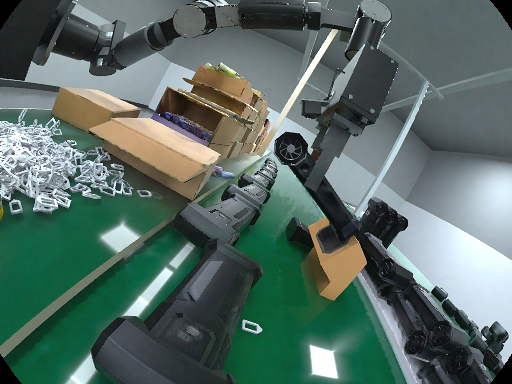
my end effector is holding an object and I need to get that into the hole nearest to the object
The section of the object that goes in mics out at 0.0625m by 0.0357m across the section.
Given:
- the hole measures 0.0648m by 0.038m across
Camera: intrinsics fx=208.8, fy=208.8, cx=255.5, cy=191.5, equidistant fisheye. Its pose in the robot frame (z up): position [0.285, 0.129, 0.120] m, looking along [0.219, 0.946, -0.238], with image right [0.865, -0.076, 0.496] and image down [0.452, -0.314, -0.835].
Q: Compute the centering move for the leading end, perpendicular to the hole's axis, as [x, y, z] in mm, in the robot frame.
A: [-10.0, 10.0, -21.0]
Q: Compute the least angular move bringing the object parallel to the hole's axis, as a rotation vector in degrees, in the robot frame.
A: [3, 7, 3]
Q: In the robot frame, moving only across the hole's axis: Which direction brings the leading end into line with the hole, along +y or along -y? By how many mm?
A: Unclear from this view: somewhere between 8.0 mm +y and 21.0 mm +y. I'd look again from closer, or from another side.
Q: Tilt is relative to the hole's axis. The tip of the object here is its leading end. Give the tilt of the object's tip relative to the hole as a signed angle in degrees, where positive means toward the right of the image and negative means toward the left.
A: +8°
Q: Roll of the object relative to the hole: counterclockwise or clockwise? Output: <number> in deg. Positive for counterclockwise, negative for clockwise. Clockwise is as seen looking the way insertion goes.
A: 0
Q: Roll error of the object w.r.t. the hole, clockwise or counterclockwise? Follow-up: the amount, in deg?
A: 0°
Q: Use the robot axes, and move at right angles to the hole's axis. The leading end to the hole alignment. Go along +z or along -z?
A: -z
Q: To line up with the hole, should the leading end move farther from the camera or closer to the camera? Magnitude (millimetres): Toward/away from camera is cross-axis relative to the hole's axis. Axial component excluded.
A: Hard to tell from this view: probably between 4.0 mm farther and 16.0 mm farther. A closer look or another angle would help.
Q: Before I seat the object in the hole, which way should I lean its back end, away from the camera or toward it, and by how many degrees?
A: Toward the camera, by 3 degrees.
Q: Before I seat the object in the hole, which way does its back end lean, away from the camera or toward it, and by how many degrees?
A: Away from the camera, by 3 degrees.
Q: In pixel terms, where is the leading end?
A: (346, 227)
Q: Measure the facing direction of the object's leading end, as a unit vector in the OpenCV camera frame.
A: [0.62, 0.78, 0.09]
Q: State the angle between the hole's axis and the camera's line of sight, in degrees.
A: 59
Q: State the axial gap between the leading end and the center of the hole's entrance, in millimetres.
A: 5.6
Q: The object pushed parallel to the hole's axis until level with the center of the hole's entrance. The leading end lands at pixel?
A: (347, 230)
